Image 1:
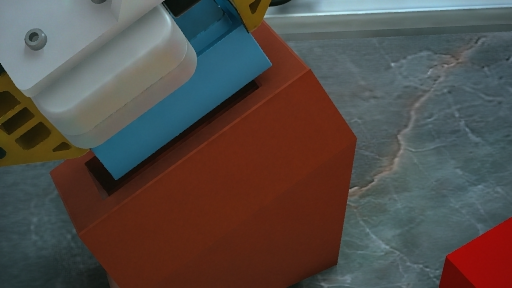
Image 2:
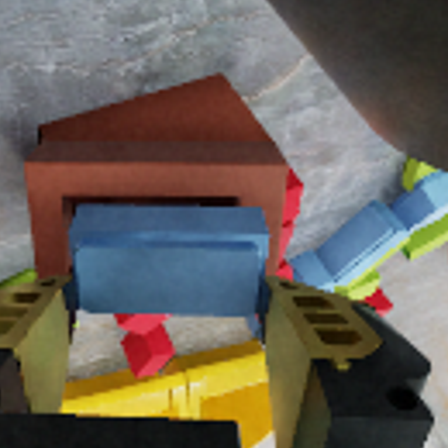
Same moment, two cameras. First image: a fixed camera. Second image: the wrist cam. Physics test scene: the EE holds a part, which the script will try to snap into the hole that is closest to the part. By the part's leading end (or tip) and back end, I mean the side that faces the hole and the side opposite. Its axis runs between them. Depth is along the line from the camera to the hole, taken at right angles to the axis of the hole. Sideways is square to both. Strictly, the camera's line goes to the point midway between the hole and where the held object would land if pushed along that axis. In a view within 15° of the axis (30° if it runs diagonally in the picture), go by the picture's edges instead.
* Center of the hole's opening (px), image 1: [171, 125]
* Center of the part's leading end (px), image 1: [180, 103]
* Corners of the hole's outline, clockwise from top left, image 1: [84, 163], [235, 53], [262, 85], [103, 200]
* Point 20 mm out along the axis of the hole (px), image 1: [138, 81]
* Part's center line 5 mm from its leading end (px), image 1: [172, 93]
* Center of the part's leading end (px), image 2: [169, 244]
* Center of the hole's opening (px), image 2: [150, 237]
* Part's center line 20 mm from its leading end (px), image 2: [167, 275]
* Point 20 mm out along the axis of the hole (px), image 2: [148, 262]
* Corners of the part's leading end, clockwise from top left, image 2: [78, 204], [262, 206], [254, 282], [85, 278]
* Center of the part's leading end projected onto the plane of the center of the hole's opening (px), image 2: [169, 238]
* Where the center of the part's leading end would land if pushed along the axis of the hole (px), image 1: [188, 114]
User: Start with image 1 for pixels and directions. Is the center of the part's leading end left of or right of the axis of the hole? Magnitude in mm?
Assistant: Right, 6.8 mm
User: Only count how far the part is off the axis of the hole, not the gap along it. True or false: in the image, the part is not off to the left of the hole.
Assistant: True
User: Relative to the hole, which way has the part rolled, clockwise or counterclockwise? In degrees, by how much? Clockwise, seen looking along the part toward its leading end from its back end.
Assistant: 0°
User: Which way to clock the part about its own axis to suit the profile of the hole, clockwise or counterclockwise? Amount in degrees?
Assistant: 0°
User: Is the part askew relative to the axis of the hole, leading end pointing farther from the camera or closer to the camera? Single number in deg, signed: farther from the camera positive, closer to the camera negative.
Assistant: 5
